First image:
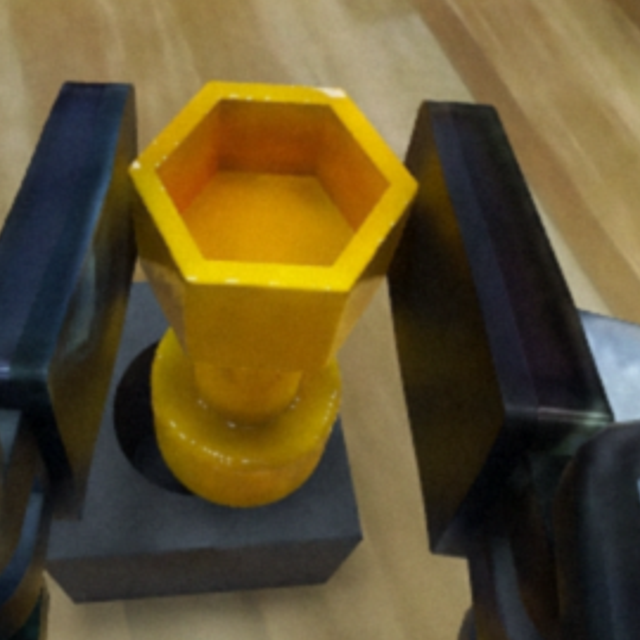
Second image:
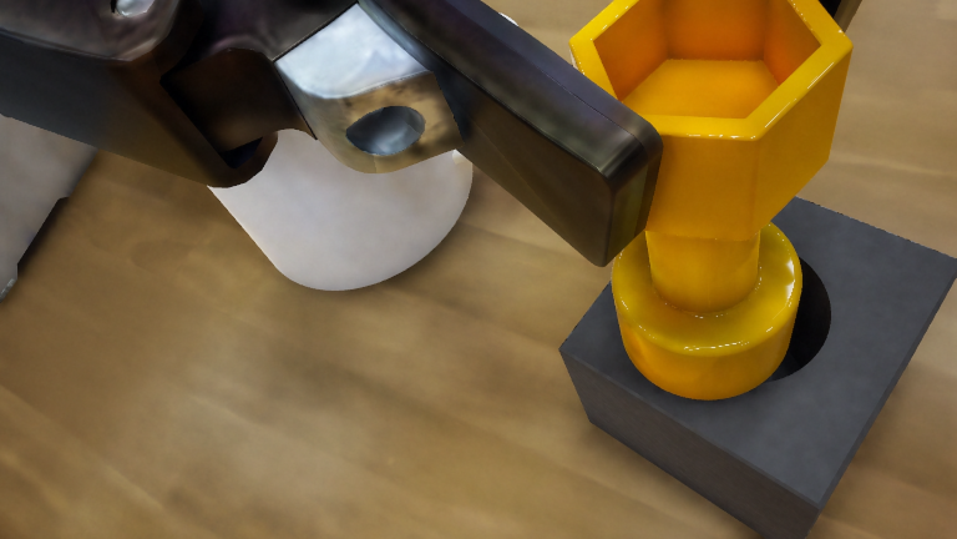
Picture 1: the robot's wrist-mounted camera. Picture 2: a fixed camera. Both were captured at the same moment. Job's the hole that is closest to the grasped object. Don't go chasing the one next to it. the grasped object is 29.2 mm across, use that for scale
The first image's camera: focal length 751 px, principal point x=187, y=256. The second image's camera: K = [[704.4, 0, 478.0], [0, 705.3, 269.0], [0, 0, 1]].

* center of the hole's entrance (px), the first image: x=199, y=408
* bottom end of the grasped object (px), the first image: x=239, y=422
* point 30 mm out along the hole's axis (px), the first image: x=200, y=329
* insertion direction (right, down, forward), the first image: [0.01, 0.54, 0.84]
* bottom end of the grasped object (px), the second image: x=702, y=326
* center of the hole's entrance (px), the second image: x=739, y=307
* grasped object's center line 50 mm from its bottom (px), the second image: x=700, y=146
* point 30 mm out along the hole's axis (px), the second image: x=744, y=211
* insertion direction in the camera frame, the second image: [0.27, 0.51, 0.82]
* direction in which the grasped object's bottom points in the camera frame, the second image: [0.27, 0.51, 0.82]
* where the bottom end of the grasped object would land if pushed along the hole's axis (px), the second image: x=702, y=327
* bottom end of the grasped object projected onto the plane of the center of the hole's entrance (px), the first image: x=239, y=423

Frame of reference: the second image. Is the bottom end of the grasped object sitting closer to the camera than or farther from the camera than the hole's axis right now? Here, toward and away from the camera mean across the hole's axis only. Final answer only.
closer

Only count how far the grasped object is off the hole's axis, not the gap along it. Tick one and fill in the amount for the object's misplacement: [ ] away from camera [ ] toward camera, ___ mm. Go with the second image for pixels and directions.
Toward camera, 4.3 mm

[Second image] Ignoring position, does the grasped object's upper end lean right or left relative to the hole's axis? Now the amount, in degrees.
0 deg
